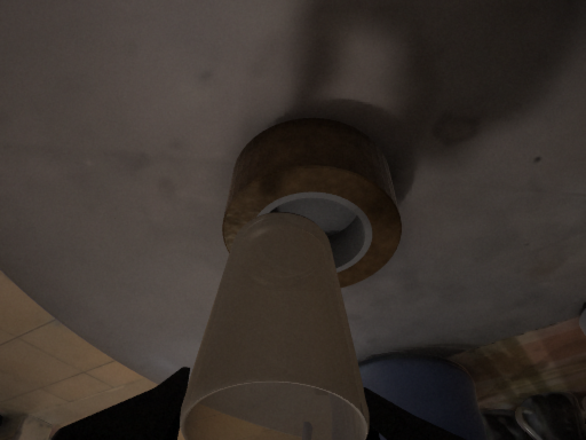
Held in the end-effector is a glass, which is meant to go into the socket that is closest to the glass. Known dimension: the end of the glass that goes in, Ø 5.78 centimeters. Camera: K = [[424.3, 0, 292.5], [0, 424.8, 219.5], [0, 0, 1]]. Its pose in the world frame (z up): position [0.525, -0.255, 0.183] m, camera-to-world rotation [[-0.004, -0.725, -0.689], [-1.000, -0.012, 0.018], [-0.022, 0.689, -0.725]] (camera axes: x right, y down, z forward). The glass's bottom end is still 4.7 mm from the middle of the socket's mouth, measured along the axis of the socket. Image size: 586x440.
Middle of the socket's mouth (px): (311, 238)
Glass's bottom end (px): (281, 249)
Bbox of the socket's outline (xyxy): [258, 197, 364, 272]
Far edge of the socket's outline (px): (309, 272)
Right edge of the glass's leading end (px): (329, 249)
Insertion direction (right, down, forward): [0.02, -0.69, 0.72]
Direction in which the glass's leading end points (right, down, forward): [0.00, -0.60, 0.80]
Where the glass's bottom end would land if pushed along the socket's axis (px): (282, 242)
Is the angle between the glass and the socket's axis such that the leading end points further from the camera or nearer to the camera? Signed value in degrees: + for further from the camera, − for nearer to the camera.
7
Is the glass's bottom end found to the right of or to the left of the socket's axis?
Left
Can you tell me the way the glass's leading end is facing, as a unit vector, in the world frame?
[-0.12, 0.02, -0.99]
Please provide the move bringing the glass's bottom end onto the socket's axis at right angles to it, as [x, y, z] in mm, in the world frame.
[3.8, -16.2, 0.0]
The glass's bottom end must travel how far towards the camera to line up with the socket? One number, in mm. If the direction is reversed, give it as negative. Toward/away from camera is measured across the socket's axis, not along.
4
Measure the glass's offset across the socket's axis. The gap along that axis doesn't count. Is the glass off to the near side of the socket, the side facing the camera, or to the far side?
far
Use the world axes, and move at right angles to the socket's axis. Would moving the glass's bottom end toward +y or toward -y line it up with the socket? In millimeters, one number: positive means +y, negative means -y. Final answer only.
-16
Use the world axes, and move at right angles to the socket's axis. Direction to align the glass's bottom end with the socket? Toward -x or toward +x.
+x
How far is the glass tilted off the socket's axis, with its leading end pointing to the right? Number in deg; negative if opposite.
-1
